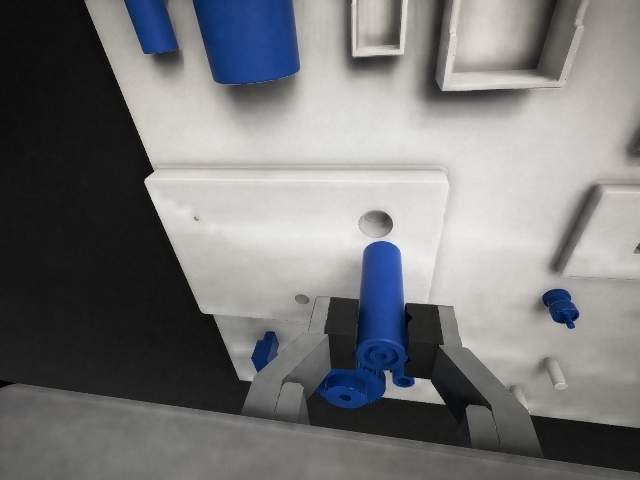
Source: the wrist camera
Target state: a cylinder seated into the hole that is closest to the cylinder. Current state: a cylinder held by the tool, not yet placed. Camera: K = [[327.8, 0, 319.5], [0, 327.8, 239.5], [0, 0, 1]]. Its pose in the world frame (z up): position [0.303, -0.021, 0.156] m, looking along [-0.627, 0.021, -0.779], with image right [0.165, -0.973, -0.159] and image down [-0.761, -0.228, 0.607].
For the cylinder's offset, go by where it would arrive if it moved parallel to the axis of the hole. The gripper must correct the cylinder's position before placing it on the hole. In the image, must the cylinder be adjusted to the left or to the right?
To the left
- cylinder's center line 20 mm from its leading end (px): [381, 288]
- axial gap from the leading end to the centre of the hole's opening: 26.4 mm
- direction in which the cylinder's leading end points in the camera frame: [0.16, -0.59, 0.79]
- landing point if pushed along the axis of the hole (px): [382, 220]

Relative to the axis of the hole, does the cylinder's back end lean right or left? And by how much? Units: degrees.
0 degrees

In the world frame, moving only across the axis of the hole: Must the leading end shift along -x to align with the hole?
yes

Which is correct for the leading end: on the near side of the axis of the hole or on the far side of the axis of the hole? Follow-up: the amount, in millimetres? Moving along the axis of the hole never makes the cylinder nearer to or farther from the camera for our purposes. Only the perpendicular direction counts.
2.6 mm to the near side

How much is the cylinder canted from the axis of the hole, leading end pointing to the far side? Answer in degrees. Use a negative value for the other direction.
1

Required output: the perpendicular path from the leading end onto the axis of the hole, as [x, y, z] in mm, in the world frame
[-3.4, 2.6, 0.0]
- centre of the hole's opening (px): [375, 224]

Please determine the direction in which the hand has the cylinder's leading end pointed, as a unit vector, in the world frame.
[-0.02, 0.00, -1.00]
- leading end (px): [381, 255]
